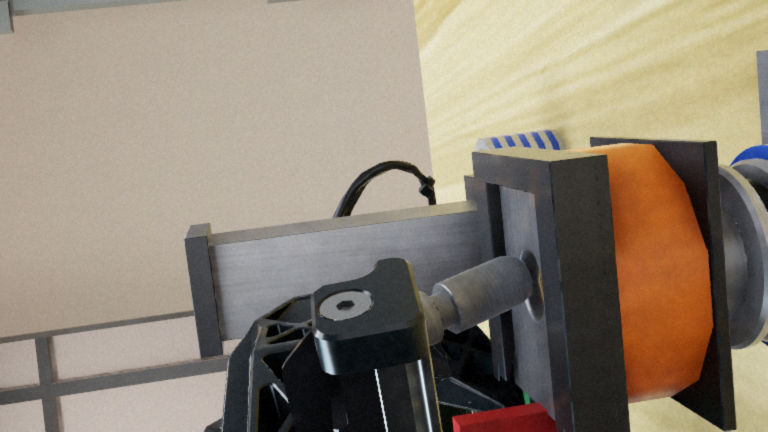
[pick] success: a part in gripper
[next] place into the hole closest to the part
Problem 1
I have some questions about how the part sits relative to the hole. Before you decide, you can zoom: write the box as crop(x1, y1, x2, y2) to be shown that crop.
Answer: crop(370, 150, 560, 340)
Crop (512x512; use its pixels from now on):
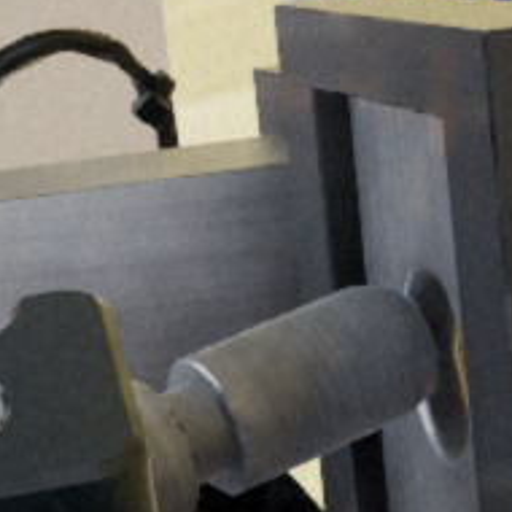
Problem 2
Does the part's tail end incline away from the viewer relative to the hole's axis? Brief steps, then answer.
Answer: If it were straight, the part would be seen about 74° from end-on
It's seen about 61° from end-on
Its tail end leans 74 - 61 = 13° toward the viewer, so its leading end points away from the viewer
So: No
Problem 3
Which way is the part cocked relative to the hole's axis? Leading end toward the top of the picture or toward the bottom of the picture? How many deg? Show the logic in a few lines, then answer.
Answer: Leading end at (403, 340)
20 mm back along its center line: (208, 426)
If it were straight, that would be at (175, 373)
The difference has a component of 57.4 px toward the bottom of the picture
At about 12.07 px/mm, that's 57.4 / 12.07 = 4.8 mm
Its tail end leans asin(4.8 / 20) = 14° that way, so its leading end points toward the top of the picture
So: 14° up
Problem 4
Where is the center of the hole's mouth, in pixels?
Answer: (434, 364)
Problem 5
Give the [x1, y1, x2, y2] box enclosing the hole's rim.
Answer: [404, 269, 466, 460]
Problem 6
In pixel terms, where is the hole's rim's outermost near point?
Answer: (463, 360)
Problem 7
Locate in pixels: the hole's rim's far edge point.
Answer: (407, 367)
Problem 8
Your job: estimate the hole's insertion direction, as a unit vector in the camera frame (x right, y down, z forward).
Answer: [0.98, -0.13, 0.15]
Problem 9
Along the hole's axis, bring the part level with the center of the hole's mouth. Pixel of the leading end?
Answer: (428, 336)
